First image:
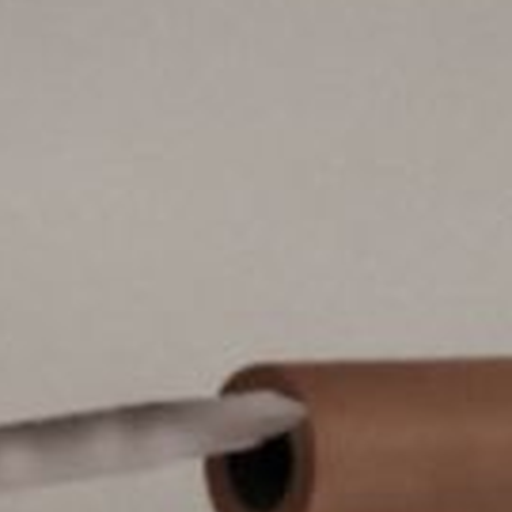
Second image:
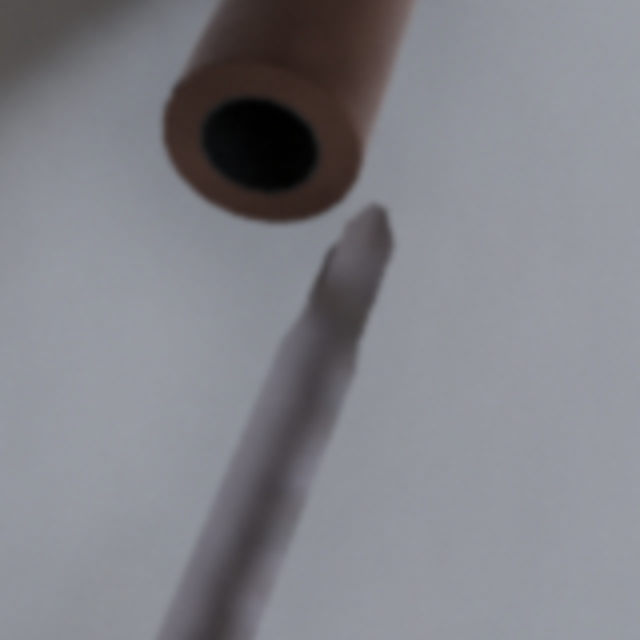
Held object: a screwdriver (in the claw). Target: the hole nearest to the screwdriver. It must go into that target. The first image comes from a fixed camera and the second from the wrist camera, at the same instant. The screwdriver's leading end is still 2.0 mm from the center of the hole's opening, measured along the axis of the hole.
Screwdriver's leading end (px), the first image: (303, 412)
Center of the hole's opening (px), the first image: (259, 458)
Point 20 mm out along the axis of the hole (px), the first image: (41, 465)
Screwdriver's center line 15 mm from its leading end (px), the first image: (139, 438)
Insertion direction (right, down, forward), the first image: [0.81, -0.03, 0.59]
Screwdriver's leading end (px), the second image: (377, 207)
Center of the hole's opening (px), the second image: (259, 145)
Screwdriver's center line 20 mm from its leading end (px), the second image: (287, 430)
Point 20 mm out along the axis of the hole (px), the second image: (179, 342)
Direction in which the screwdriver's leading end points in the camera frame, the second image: [0.42, -0.67, 0.61]
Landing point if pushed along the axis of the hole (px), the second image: (383, 189)
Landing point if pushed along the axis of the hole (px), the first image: (325, 411)

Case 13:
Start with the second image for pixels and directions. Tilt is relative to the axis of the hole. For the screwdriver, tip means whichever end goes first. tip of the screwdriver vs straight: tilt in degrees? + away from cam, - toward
-5°

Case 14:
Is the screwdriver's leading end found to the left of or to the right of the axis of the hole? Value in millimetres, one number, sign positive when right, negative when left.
8.9

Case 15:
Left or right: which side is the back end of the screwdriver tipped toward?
Left
